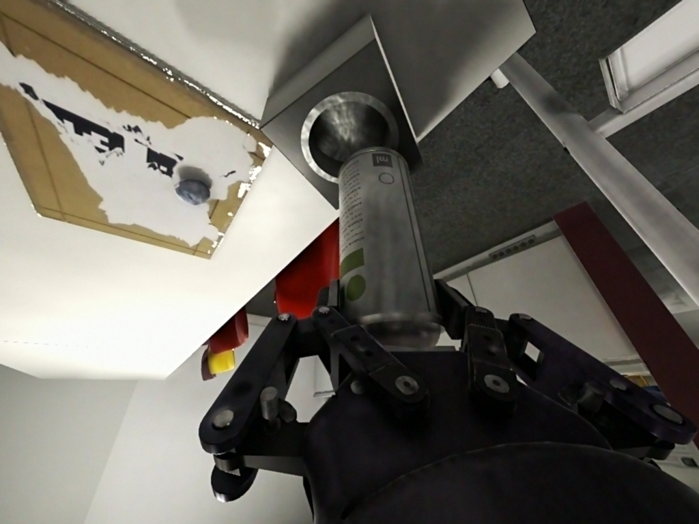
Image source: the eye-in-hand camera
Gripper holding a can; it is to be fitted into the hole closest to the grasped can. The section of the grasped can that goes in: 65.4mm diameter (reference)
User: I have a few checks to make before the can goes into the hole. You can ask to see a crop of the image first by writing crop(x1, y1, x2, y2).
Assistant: crop(130, 0, 540, 410)
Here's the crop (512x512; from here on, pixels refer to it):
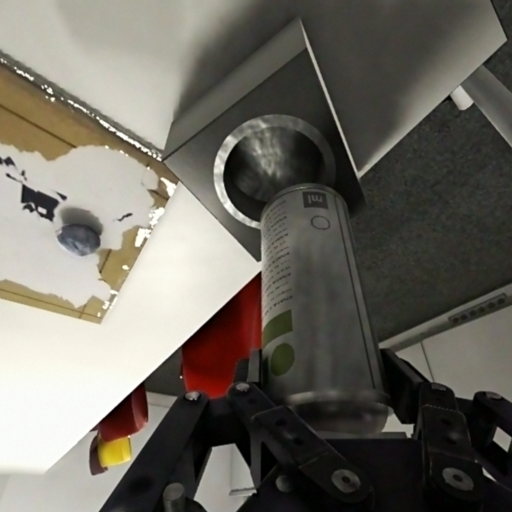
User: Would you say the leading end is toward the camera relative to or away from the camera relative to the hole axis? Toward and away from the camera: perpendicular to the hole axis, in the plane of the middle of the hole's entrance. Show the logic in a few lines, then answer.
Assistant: Leading end at (303, 223), hole at (274, 182)
Gap along the axis ≈ 9.1 mm
Pushed straight in, it lands at (302, 215)
Its miss has a component of 36.7 px away from the camera
Scale that way ≈ 1.22 px/mm
Offset = 36.7 / 1.22 = 30.1 mm
Answer: Away
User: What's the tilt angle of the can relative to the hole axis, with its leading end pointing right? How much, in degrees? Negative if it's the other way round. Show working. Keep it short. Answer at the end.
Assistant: Leading end at (303, 223)
50 mm back along its center line: (309, 275)
If it were straight, that would be at (310, 275)
The difference has a component of 0.9 px left
At about 1.53 px/mm, that's 0.9 / 1.53 = 0.6 mm
Its rear end leans asin(0.6 / 50) = 1° that way, so its leading end points right
Answer: 1
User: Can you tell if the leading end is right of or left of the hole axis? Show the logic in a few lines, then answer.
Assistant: Leading end at (303, 223), hole at (274, 182)
Gap along the axis ≈ 9.1 mm
Pushed straight in, it lands at (302, 215)
Its miss has a component of 24.3 px right
Scale that way ≈ 1.39 px/mm
Offset = 24.3 / 1.39 = 17.5 mm
Answer: Right
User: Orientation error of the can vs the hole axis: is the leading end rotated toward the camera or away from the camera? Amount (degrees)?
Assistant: 0°
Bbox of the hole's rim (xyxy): [223, 126, 326, 224]
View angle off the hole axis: 33°
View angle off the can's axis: 41°
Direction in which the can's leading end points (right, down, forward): [-0.03, -0.86, 0.51]
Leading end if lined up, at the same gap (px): (275, 191)
